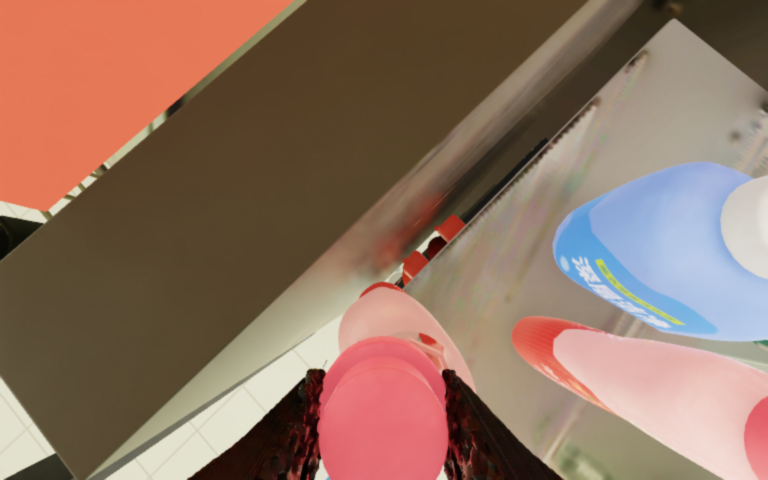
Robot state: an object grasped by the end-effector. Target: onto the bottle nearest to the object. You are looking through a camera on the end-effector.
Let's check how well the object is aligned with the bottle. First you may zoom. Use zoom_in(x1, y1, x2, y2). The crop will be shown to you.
zoom_in(270, 260, 490, 480)
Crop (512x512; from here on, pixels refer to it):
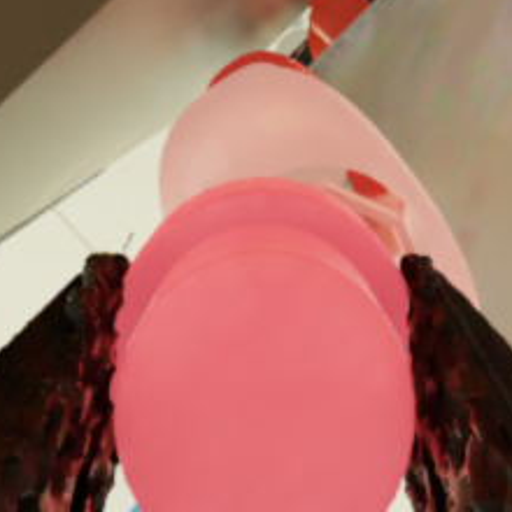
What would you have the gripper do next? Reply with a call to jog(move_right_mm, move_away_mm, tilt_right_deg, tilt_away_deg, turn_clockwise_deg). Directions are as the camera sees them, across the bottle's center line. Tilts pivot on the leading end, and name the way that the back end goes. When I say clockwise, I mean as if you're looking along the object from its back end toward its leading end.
jog(8.7, 1.2, -1, 3, 0)
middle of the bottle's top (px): (326, 299)
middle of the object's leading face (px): (263, 326)
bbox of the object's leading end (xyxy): [119, 177, 407, 487]
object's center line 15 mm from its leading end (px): (264, 367)
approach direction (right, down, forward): [0.01, 0.14, 0.99]
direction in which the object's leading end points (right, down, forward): [-0.01, 0.20, 0.98]
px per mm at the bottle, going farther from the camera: 7.5
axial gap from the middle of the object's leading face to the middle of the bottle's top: 12 mm
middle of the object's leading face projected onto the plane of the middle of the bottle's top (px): (264, 296)
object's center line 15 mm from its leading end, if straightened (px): (262, 376)
